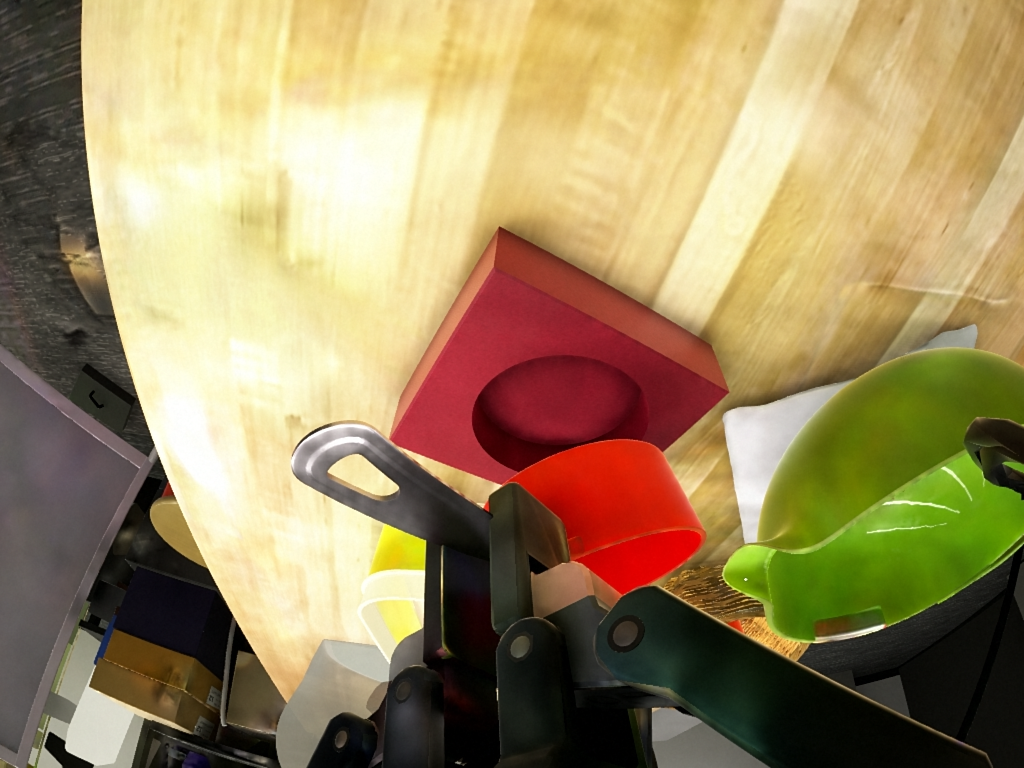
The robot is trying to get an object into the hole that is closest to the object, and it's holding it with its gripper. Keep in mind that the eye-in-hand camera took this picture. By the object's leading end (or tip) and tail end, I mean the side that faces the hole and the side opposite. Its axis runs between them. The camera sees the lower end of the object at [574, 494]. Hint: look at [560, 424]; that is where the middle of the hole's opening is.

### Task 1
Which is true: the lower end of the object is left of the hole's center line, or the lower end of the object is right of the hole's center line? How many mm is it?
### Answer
Right, 3.9 mm

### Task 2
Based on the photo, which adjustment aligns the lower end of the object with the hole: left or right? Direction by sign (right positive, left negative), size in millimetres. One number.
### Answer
-3.9

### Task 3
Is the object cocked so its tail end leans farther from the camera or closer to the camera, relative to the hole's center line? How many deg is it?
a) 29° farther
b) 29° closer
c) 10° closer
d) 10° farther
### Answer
d

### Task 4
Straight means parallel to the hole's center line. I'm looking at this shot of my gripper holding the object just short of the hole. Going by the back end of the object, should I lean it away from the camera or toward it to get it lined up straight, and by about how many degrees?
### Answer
Toward the camera, 10°

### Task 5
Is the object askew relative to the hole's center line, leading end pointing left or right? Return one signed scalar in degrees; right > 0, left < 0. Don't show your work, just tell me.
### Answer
-16

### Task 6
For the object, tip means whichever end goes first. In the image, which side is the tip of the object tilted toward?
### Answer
Left

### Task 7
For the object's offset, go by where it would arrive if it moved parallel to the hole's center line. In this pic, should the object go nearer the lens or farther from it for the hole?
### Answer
Farther
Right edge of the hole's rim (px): [649, 419]
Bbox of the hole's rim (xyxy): [471, 355, 649, 478]
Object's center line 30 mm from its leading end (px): [601, 569]
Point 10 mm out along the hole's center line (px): [561, 442]
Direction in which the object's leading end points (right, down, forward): [-0.26, -0.75, 0.61]
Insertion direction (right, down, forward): [0.04, -0.67, 0.74]
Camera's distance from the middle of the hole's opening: 21.4 cm
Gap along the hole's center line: 36.3 mm
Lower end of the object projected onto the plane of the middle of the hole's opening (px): [570, 421]
